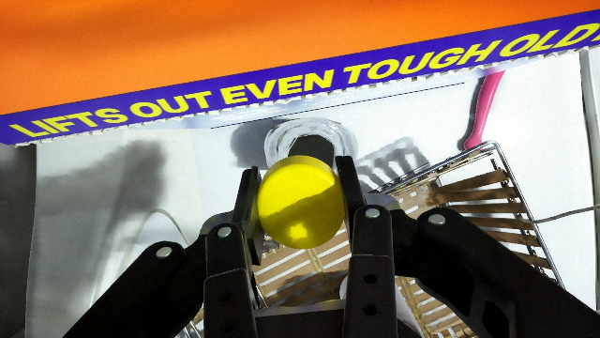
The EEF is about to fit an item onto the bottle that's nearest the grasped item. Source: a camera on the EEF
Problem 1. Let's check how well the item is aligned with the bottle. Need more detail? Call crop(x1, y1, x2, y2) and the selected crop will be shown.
crop(200, 90, 360, 250)
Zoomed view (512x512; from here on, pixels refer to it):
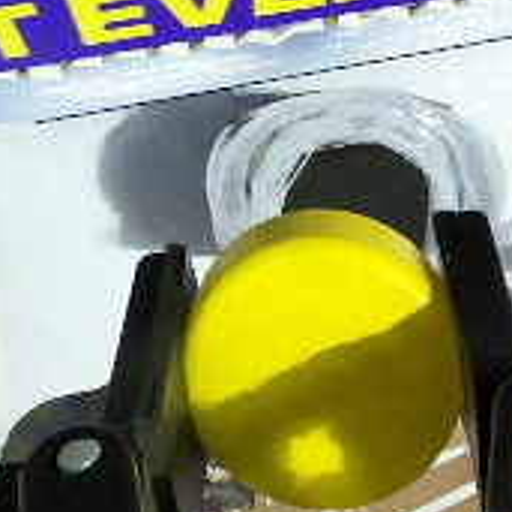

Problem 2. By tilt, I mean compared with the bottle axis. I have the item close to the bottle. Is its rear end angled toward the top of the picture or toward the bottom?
Bottom

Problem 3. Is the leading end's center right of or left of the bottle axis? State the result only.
left

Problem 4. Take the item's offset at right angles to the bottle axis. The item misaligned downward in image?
Yes
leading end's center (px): (324, 339)
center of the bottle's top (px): (358, 226)
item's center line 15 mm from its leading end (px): (321, 377)
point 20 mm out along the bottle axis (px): (357, 238)

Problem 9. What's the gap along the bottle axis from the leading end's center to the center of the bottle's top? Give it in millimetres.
Unclear when looking along the axis: probably 14 to 34 mm. A look from the side would settle it.
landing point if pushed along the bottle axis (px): (331, 306)
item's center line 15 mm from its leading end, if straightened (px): (319, 361)
